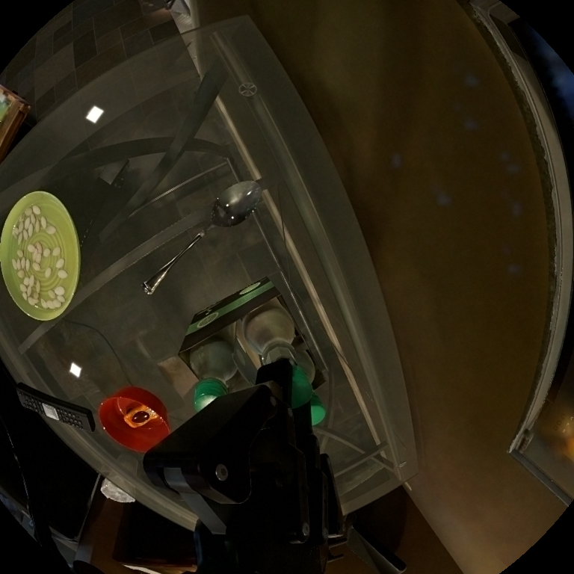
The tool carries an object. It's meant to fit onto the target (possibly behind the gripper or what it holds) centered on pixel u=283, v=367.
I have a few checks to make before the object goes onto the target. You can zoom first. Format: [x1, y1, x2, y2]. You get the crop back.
[230, 320, 330, 420]
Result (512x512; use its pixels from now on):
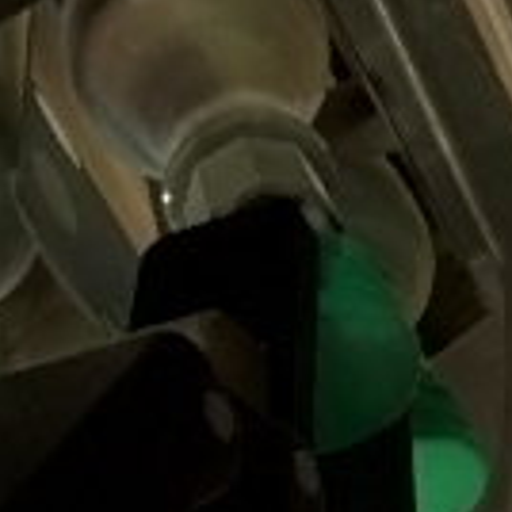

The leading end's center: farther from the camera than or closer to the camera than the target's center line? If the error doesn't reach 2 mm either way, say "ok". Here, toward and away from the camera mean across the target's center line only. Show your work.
Leading end at (296, 305), target at (271, 245)
Gap along the axis ≈ 8.4 mm
Pushed straight on, it lands at (282, 272)
Its miss has a component of 28.4 px farther from the camera
Scale that way ≈ 5.9 px/mm
Offset = 28.4 / 5.9 = 4.8 mm
Answer: farther

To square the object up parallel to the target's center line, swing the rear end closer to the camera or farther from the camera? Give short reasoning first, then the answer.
If it were straight, the object would be seen about 37° from end-on
It's seen about 41° from end-on
Its rear end leans 41 - 37 = 4° farther from the camera, so its leading end points closer to the camera
Answer: closer

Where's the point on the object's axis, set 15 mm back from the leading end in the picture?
(323, 379)

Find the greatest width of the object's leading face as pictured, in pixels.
191 px

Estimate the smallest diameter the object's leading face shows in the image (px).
142 px

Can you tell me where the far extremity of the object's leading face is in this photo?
(321, 368)

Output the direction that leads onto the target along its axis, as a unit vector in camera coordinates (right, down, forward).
[-0.21, -0.23, 0.95]

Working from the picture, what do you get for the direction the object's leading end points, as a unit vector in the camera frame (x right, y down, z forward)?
[-0.22, -0.30, 0.93]

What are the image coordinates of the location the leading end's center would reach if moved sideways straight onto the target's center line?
(285, 279)

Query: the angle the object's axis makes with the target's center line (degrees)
4 degrees
